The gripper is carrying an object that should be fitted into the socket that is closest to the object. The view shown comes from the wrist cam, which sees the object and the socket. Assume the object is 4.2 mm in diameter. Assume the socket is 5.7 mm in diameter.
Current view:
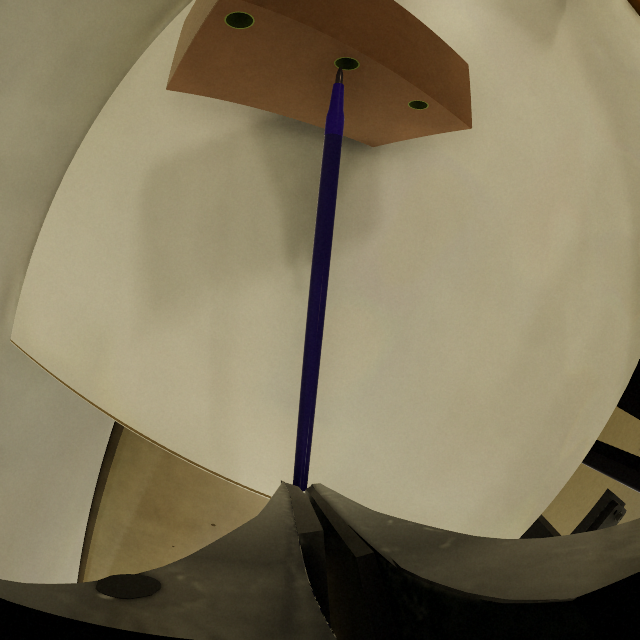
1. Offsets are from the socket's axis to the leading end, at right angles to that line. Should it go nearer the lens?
No
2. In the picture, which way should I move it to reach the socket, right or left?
right
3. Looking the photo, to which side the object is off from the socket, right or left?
Left
